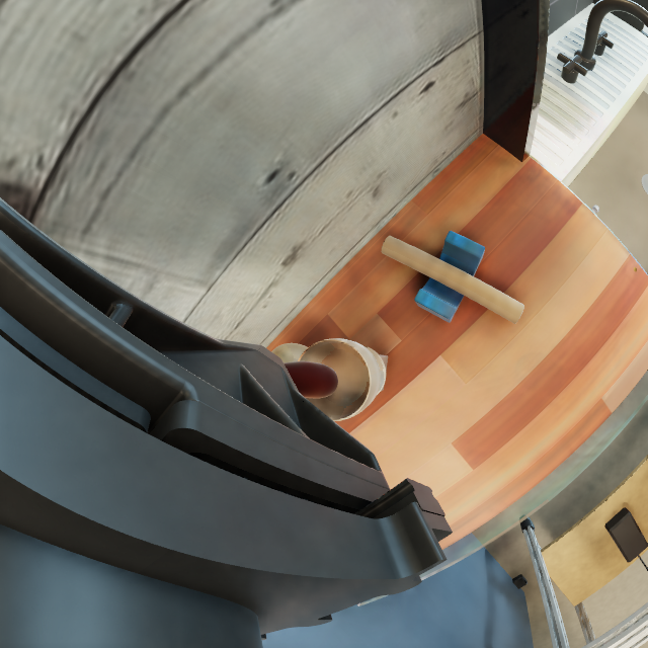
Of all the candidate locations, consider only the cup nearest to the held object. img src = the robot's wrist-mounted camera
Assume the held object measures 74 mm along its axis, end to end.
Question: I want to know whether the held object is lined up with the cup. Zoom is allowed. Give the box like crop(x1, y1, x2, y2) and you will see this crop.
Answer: crop(260, 320, 390, 450)
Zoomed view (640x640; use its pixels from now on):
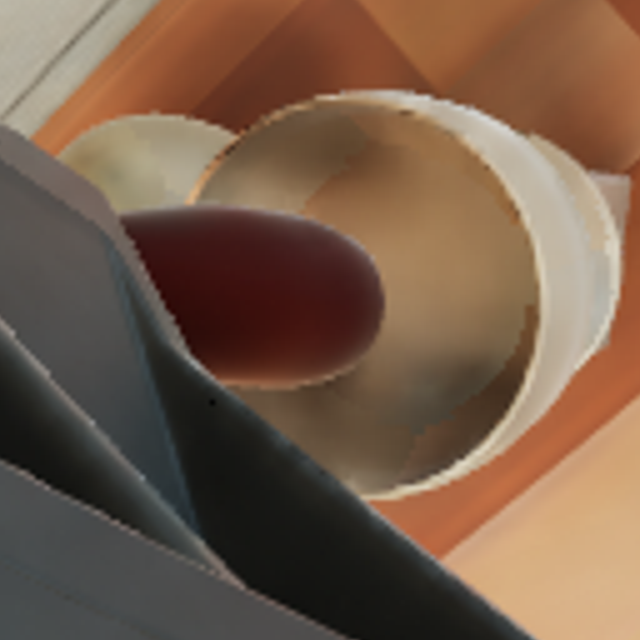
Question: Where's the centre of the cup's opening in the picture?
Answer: (347, 300)
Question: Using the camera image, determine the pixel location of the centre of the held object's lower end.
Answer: (320, 304)
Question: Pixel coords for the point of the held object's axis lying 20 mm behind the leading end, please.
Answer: (225, 294)
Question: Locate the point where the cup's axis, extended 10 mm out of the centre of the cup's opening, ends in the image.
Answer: (313, 308)
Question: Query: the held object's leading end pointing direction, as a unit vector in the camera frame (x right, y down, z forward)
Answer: [0.49, 0.20, 0.85]
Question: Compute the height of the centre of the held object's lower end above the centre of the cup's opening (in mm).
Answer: 2.5
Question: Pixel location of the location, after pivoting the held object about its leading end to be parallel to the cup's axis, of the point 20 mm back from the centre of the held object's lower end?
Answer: (246, 322)
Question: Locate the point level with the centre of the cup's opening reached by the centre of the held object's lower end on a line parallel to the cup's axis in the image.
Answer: (329, 302)
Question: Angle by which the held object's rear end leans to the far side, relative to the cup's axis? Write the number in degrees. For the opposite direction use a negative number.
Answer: 5.3
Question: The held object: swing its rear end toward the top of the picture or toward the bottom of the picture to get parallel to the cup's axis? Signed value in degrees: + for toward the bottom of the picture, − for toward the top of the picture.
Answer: 9.5
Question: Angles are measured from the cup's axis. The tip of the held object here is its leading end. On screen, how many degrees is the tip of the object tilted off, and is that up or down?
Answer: 9.5°, down
